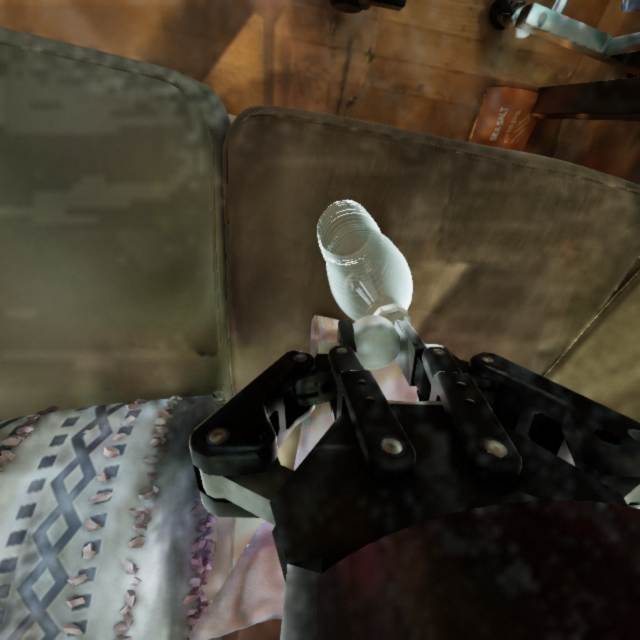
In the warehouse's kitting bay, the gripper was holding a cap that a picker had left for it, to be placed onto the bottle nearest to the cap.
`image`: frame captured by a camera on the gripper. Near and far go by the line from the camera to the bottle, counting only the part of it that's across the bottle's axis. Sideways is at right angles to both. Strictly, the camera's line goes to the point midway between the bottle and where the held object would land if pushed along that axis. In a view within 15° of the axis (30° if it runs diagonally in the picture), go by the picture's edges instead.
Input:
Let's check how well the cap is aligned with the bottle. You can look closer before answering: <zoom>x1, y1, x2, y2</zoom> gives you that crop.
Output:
<zoom>290, 270, 430, 410</zoom>
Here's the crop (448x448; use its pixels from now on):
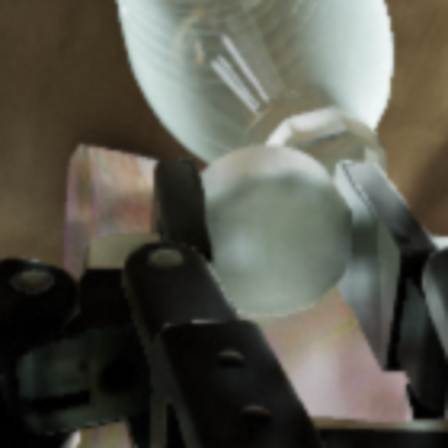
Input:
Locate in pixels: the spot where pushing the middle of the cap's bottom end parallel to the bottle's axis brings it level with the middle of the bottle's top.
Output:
x=250, y=188
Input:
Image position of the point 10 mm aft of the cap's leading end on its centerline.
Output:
x=270, y=242
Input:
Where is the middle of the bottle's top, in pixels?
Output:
x=328, y=183
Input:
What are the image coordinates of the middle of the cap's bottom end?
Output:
x=260, y=217
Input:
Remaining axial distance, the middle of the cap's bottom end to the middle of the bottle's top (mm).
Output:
9 mm
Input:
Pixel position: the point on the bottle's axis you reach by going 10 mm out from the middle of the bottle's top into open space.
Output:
x=343, y=215
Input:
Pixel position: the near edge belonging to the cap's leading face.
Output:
x=230, y=151
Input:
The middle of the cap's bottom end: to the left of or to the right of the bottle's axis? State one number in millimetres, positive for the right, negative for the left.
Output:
-14
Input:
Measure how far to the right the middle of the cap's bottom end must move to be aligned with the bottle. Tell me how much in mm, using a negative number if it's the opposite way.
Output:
14
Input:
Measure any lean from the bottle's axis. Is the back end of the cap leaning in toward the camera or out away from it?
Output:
toward
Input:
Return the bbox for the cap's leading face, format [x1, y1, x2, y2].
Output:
[181, 143, 340, 287]
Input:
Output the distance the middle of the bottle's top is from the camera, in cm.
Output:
18.1 cm
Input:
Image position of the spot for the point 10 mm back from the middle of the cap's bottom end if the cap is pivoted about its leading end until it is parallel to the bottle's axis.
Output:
x=274, y=253
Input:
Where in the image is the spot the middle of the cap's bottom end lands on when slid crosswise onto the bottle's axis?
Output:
x=341, y=211
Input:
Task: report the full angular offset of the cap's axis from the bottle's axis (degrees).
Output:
15°
